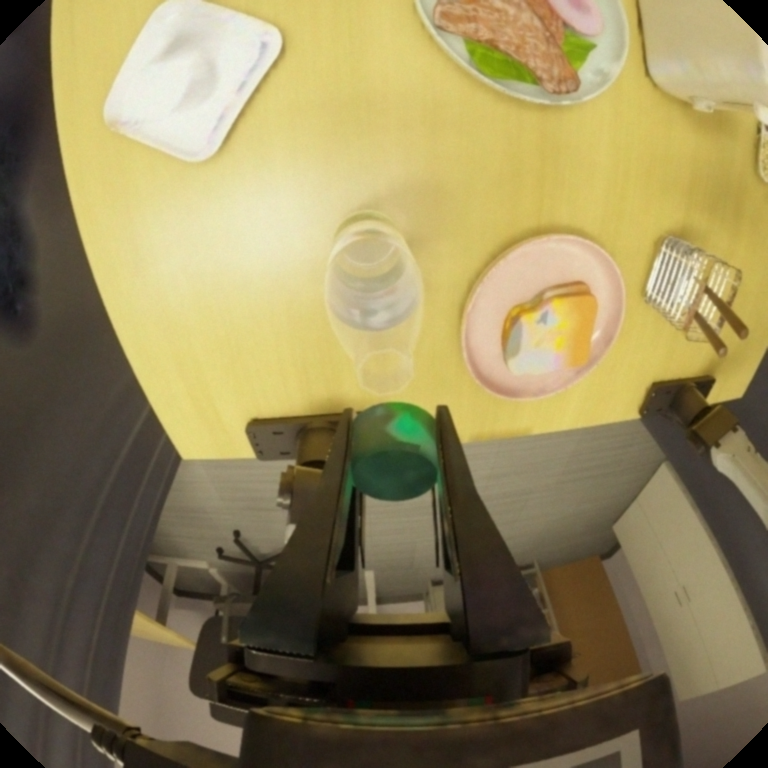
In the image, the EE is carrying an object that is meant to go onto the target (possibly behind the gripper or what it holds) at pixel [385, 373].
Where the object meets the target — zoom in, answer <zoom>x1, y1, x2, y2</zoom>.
<zoom>310, 320, 510, 520</zoom>
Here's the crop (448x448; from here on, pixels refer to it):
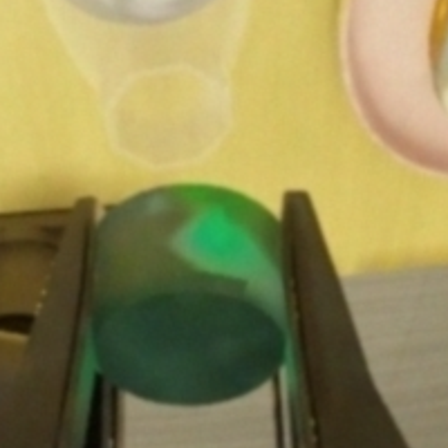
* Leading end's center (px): (188, 259)
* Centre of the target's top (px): (168, 119)
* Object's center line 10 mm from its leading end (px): (189, 308)
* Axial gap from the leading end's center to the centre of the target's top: 32 mm
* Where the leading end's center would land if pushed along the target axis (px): (171, 134)
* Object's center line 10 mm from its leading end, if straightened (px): (195, 308)
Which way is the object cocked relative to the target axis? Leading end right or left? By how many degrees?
Right, 5°
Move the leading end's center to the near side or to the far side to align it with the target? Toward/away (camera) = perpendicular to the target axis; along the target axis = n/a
Near side
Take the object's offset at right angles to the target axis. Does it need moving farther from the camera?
No.
